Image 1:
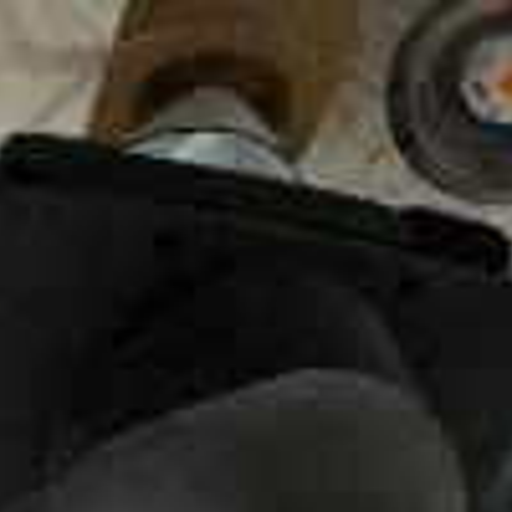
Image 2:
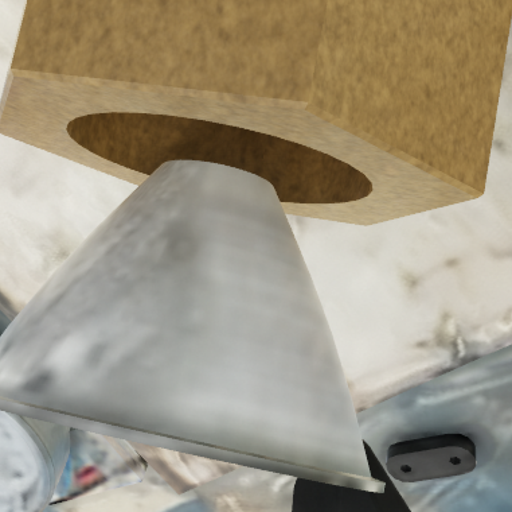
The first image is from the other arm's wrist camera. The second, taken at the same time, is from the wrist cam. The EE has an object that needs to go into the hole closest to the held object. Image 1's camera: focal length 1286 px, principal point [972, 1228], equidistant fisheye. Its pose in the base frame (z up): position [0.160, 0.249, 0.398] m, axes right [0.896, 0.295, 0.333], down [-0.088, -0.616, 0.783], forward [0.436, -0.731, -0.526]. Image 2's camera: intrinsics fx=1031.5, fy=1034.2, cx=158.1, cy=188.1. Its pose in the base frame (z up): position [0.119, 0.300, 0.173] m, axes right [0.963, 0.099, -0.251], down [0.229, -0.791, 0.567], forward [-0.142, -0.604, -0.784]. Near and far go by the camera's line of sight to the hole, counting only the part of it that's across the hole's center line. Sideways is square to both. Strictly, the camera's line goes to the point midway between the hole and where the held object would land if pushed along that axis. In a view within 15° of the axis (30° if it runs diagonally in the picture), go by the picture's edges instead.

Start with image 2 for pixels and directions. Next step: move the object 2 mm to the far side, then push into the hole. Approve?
Yes. It's already straight, so go ahead.
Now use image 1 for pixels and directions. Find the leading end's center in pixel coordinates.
[211, 108]
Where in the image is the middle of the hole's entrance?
[211, 106]
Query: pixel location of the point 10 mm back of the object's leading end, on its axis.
[204, 138]
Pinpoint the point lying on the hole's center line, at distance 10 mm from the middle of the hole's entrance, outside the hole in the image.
[203, 137]
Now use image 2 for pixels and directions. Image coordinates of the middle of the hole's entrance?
[217, 162]
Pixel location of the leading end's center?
[217, 178]
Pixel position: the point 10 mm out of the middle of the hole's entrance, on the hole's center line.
[200, 243]
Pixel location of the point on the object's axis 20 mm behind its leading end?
[182, 345]
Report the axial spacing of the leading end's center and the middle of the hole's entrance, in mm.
2
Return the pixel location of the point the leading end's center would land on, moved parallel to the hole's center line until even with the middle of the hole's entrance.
[220, 160]
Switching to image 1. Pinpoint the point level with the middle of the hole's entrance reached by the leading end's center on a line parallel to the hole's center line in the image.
[213, 101]
